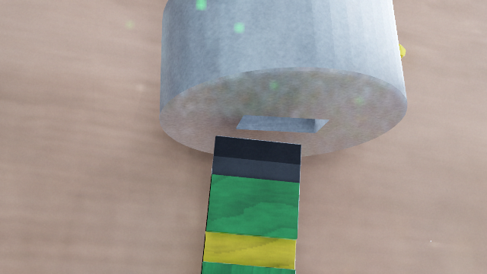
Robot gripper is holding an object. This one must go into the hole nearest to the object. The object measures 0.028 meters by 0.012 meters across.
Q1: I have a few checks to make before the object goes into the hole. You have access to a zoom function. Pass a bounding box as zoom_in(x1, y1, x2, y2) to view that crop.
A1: zoom_in(170, 44, 400, 274)
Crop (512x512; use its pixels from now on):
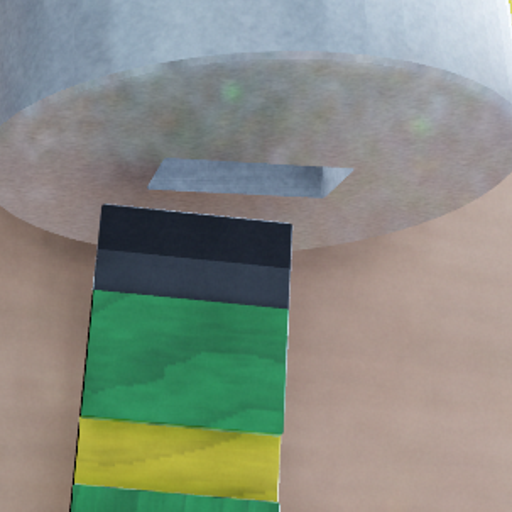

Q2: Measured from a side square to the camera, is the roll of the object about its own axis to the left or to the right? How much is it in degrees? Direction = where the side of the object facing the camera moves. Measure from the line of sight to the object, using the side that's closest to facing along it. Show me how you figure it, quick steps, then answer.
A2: Across its leading end, its midline runs from (100, 215) to (285, 234)
Square to the camera, that would run from (100, 218) to (286, 232)
So it's rolled about 5° to the right
So: Right, 5°

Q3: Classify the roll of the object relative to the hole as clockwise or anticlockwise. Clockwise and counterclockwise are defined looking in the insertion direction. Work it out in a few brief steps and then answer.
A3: Across its leading end, its midline runs from (100, 215) to (285, 234)
Matched to the hole, that would run from (101, 211) to (282, 238)
So it's rolled about 8° anticlockwise
So: Anticlockwise

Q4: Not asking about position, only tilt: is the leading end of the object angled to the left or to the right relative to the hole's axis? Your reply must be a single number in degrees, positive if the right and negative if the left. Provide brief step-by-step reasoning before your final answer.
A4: Leading end at (193, 225)
30 mm back along its center line: (178, 427)
If it were straight, that would be at (201, 428)
The difference has a component of 23.0 px to the left
At about 7.09 px/mm, that's 23.0 / 7.09 = 3.2 mm
Its back end leans asin(3.2 / 30) = 6° that way, so its leading end points to the right
So: 6
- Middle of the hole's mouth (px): (248, 179)
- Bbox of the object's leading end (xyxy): [99, 202, 293, 246]
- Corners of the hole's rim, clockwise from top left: (164, 157), (355, 168), (324, 198), (145, 189)
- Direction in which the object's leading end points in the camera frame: [0.08, -0.94, 0.33]
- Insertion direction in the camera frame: [-0.03, -0.94, 0.33]
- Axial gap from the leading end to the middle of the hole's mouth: 7.1 mm
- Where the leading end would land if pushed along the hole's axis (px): (191, 180)
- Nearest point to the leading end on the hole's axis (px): (251, 223)
